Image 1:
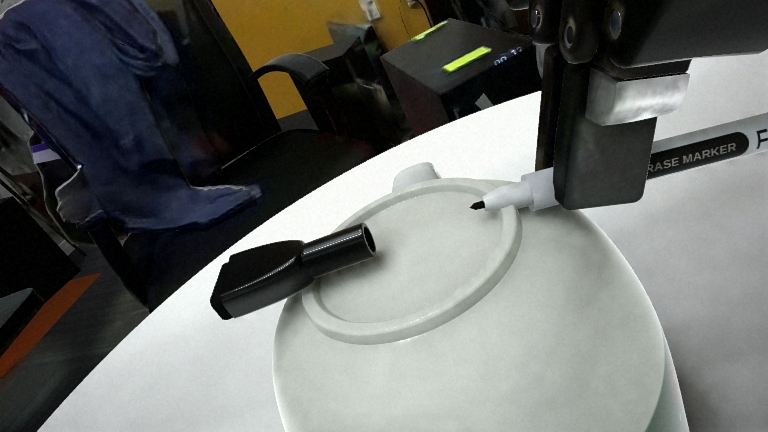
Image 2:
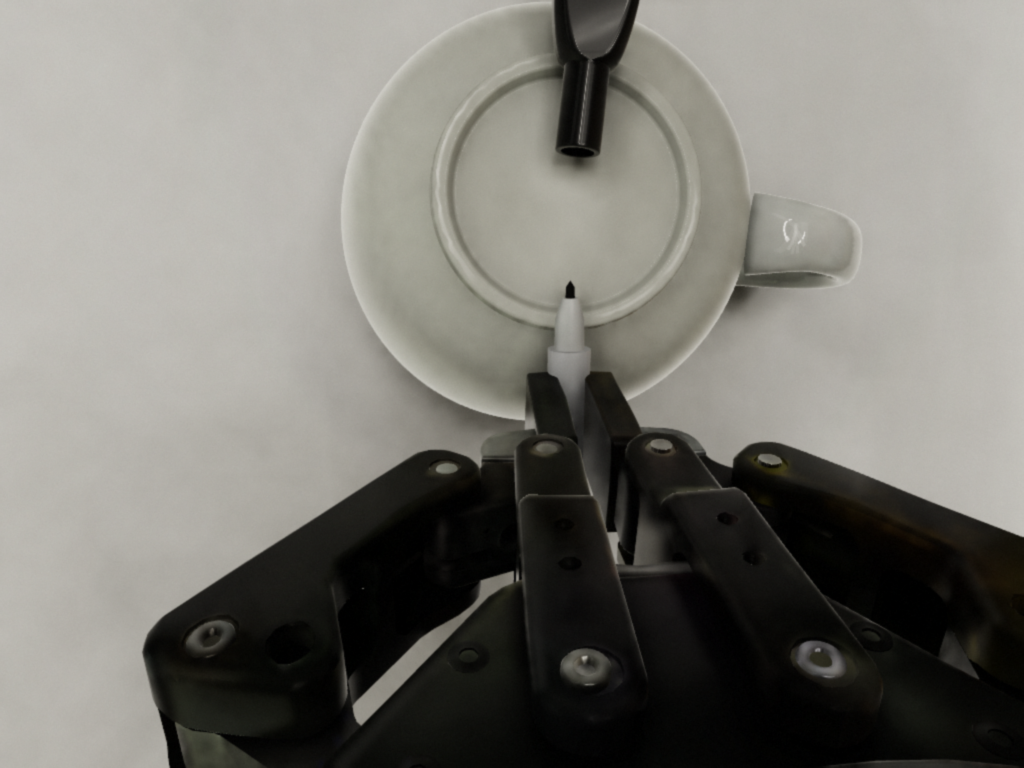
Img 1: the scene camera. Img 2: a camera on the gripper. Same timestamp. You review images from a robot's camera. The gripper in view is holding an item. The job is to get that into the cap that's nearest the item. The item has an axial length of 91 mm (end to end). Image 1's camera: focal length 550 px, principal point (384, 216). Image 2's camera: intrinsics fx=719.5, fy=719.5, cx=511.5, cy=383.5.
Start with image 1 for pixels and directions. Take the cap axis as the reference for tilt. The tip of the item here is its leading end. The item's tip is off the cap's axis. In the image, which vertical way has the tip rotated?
Up
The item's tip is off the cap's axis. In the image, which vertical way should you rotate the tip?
Down
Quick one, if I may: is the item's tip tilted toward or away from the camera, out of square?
Toward
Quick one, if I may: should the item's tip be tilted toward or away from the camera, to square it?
Away
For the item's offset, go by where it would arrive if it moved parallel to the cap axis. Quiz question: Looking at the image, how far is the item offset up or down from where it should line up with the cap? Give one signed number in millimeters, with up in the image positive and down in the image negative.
-1.1 mm
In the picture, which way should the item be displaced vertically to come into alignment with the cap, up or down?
Up
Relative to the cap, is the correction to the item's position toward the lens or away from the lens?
Toward the lens
